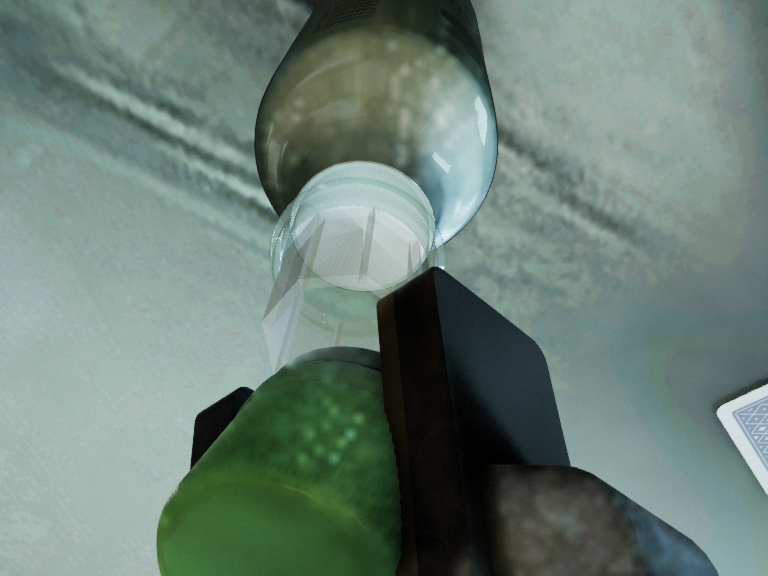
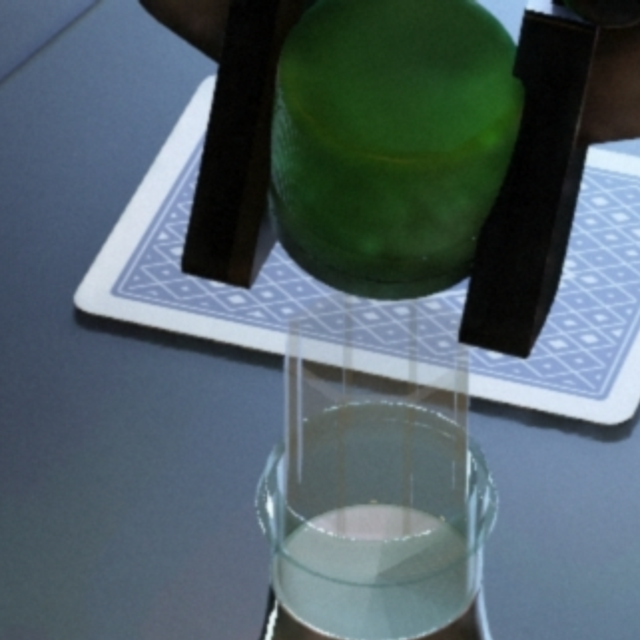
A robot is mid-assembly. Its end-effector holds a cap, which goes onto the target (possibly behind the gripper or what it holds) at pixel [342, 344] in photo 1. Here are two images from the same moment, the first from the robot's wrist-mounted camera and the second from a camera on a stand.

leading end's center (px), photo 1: (361, 444)
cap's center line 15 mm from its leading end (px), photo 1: (310, 532)
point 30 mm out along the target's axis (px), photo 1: (312, 523)
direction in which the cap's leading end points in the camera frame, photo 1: [0.30, -0.39, 0.87]
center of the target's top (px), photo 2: (378, 343)
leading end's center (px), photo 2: (385, 204)
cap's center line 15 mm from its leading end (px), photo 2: (396, 116)
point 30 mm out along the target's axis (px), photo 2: (378, 115)
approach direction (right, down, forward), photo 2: [-0.01, 0.76, 0.65]
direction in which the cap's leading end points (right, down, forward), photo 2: [-0.09, 0.56, 0.82]
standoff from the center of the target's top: 14.8 mm
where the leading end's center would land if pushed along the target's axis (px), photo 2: (385, 314)
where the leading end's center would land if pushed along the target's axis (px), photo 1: (370, 367)
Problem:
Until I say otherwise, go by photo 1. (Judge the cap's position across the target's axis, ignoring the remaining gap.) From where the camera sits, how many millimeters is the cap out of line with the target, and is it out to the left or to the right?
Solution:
3.9 mm, to the right
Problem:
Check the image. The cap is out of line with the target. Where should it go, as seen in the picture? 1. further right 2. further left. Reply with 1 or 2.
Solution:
2
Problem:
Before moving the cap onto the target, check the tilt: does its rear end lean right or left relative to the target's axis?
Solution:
left
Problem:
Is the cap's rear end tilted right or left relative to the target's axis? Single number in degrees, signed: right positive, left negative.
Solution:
-15
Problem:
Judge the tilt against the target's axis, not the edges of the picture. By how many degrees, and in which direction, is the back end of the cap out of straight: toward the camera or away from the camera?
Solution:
4°, toward the camera
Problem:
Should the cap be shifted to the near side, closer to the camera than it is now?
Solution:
Yes
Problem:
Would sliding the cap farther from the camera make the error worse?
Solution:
Yes
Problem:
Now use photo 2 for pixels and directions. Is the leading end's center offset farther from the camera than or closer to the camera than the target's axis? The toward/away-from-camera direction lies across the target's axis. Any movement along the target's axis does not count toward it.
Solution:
farther
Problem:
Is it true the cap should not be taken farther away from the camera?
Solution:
Yes
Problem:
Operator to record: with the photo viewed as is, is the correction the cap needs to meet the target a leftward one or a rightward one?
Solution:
Leftward
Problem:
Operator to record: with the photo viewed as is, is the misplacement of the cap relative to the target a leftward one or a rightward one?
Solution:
Rightward
